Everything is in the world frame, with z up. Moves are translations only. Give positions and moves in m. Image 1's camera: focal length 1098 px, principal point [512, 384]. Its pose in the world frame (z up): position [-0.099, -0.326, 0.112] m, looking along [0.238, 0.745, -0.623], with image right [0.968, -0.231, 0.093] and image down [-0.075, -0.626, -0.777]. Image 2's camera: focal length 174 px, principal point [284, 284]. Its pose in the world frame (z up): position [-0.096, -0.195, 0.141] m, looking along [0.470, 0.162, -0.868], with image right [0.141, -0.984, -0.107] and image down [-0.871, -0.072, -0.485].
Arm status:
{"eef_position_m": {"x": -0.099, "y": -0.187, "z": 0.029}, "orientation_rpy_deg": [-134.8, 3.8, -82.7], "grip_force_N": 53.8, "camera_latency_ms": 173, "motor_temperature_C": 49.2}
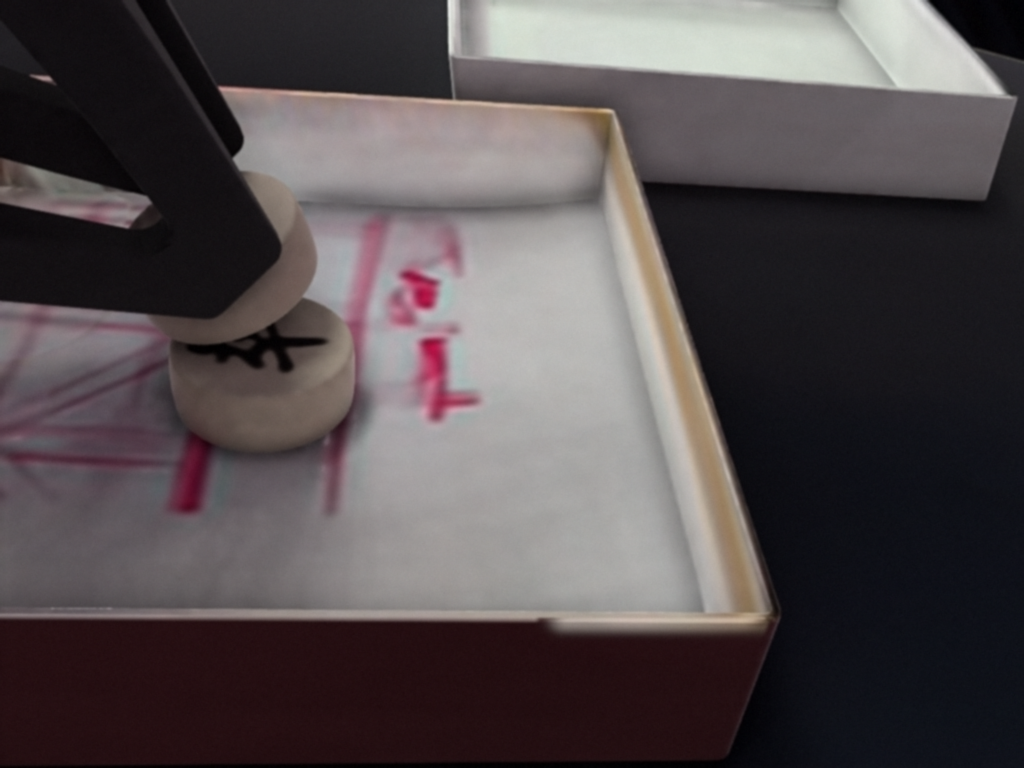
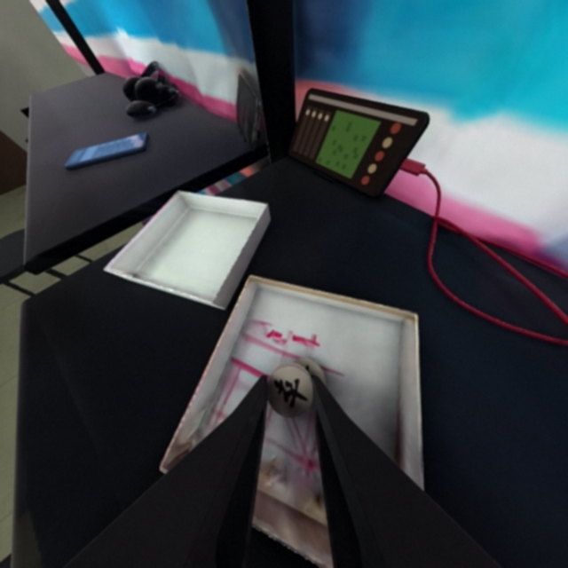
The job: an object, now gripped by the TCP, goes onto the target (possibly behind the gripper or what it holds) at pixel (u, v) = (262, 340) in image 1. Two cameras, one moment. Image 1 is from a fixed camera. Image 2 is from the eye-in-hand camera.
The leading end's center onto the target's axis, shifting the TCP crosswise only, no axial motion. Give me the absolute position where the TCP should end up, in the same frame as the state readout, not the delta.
{"x": -0.096, "y": -0.195, "z": 0.029}
